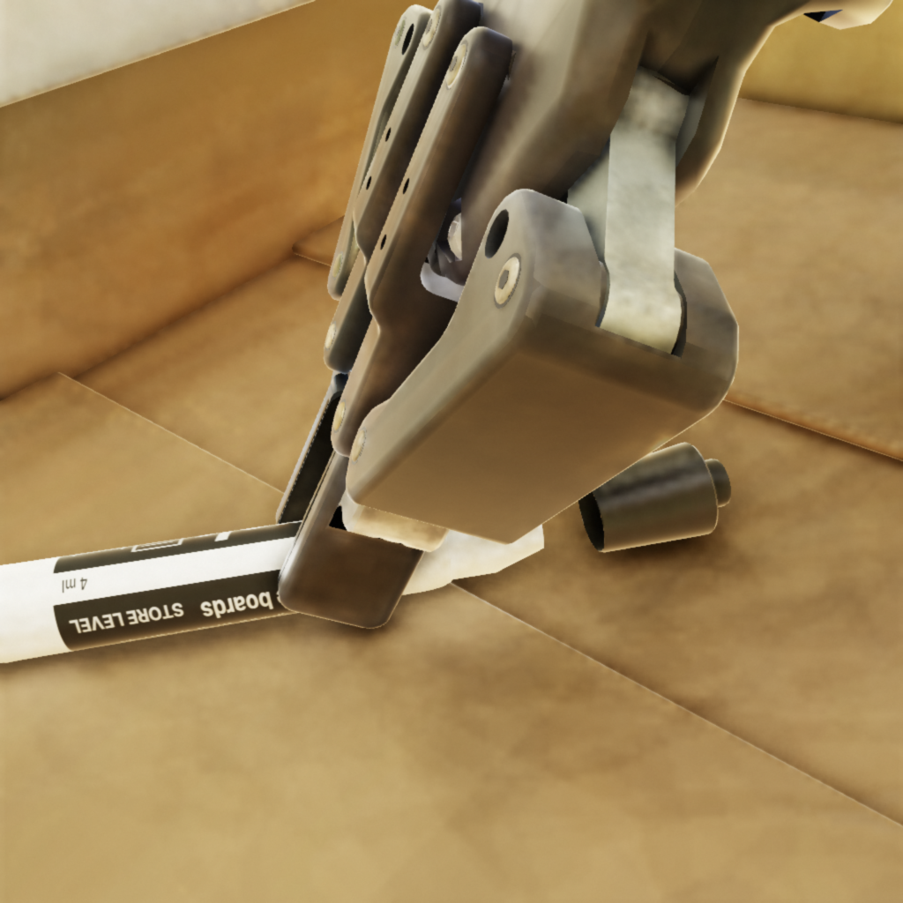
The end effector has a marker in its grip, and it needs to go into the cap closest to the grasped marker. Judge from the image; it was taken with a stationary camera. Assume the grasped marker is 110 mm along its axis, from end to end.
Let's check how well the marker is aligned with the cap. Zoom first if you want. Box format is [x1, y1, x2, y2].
[440, 410, 680, 650]
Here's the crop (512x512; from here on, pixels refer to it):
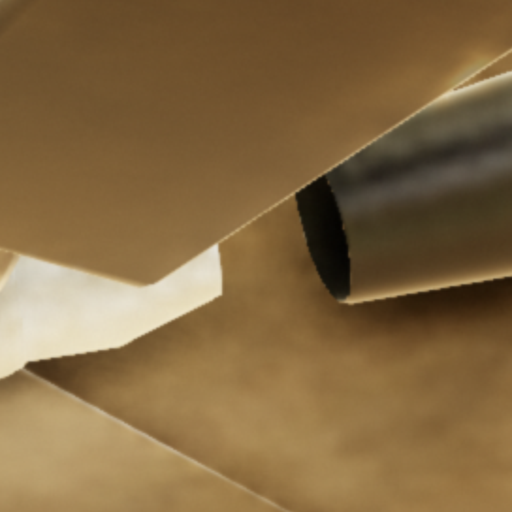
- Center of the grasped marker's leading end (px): (213, 252)
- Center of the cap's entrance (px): (324, 224)
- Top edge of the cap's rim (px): (303, 148)
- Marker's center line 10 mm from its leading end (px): (106, 269)
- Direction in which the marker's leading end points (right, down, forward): [0.99, -0.15, 0.05]
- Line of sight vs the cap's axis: 75°
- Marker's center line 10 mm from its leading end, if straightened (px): (109, 279)
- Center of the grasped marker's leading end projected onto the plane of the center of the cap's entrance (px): (324, 222)
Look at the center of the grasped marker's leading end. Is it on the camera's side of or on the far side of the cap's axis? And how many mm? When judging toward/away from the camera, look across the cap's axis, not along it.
0 mm
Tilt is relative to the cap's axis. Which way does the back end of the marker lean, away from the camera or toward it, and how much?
Away from the camera, 5 degrees.
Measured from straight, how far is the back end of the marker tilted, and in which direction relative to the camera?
5°, away from the camera
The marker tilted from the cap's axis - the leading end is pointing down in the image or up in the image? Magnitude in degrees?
6° down
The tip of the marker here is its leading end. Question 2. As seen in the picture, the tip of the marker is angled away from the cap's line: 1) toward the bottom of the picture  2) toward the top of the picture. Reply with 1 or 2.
1
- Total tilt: 8°
